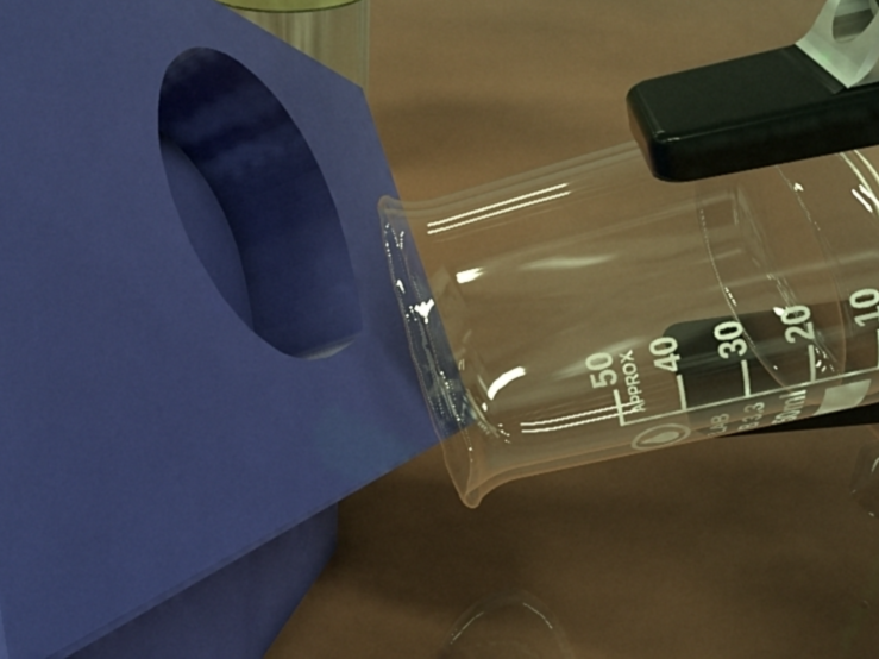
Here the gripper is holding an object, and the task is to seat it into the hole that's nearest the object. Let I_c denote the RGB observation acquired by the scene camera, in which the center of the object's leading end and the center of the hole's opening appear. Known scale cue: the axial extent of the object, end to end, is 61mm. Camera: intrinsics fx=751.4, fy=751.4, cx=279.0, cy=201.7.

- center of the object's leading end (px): (424, 356)
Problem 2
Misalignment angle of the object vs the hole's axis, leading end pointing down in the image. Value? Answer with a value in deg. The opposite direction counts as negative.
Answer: -5
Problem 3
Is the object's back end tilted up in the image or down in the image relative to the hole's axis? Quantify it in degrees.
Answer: down, 5 degrees
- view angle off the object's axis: 86 degrees
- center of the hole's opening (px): (275, 209)
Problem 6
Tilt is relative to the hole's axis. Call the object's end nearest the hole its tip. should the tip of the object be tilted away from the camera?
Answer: yes
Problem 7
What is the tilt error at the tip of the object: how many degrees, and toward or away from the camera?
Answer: 15° toward the camera
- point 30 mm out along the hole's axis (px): (460, 128)
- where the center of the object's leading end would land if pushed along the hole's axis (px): (376, 371)
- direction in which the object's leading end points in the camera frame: [-0.94, 0.28, 0.19]
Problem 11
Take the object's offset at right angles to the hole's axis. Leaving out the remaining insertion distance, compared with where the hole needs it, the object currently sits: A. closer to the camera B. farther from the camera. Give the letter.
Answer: B
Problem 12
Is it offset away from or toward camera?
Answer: Away
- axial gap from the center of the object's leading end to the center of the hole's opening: 8.6 mm
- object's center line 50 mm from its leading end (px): (760, 272)
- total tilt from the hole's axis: 15 degrees
